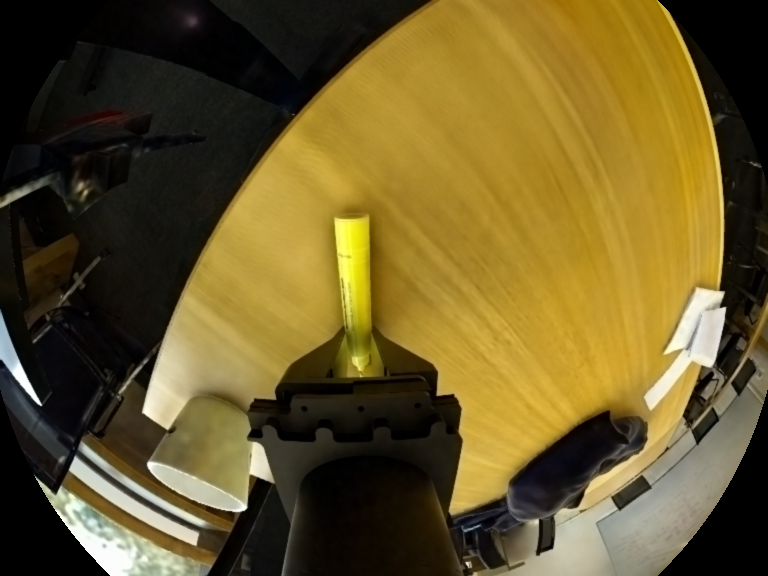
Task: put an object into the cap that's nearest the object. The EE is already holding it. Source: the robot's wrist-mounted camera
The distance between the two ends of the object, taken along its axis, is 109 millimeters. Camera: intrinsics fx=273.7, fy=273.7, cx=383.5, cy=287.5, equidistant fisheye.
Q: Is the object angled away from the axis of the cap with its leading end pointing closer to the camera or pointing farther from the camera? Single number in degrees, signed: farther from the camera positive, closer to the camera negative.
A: -1

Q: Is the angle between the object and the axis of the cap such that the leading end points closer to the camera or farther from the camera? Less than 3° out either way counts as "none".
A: none

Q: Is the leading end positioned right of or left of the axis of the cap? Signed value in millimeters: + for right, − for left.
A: -6.4

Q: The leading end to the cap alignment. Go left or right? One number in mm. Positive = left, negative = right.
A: -6.4

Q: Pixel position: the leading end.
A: [361, 370]

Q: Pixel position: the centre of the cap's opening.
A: [370, 370]

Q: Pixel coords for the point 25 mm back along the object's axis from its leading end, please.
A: [359, 343]

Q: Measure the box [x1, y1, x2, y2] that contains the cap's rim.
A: [361, 364, 379, 376]

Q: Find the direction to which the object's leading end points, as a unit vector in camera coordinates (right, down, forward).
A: [0.01, 0.89, 0.45]

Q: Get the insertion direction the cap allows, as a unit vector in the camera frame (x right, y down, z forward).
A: [0.01, 0.89, 0.46]

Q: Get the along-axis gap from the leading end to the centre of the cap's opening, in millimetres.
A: 0.7

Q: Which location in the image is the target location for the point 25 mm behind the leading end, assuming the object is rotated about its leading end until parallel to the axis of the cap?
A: [359, 343]

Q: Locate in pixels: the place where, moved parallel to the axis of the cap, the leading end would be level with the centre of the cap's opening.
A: [361, 371]

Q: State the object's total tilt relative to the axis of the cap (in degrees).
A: 1
